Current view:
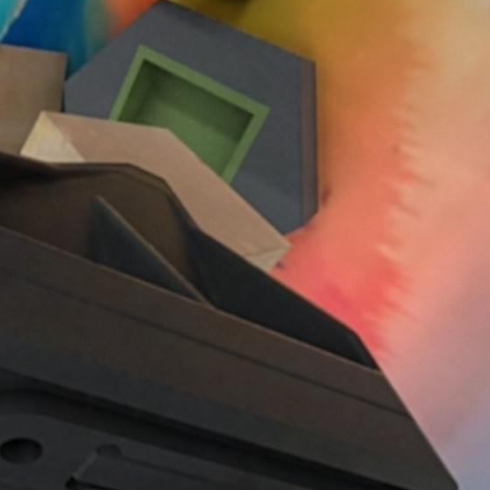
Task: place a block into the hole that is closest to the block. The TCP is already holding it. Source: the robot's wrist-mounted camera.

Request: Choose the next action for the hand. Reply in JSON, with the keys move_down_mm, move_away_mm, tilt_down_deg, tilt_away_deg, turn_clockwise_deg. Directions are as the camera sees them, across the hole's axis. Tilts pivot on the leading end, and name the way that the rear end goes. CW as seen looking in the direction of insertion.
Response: {"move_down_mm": -39.1, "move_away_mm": 14.8, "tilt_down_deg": 10, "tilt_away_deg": -7, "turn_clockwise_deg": -9}
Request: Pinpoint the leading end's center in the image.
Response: [173, 247]
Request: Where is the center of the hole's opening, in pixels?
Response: [166, 145]
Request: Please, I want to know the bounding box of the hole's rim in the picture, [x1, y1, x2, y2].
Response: [95, 57, 254, 234]
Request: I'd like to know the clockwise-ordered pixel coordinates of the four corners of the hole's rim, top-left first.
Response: [143, 57], [254, 114], [189, 234], [95, 170]
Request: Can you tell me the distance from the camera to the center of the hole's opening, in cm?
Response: 22.2 cm
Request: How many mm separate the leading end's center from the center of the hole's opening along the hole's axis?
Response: 51.1 mm
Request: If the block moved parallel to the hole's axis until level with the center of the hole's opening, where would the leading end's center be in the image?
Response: [224, 218]
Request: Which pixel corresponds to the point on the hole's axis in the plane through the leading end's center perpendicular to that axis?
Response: [105, 154]
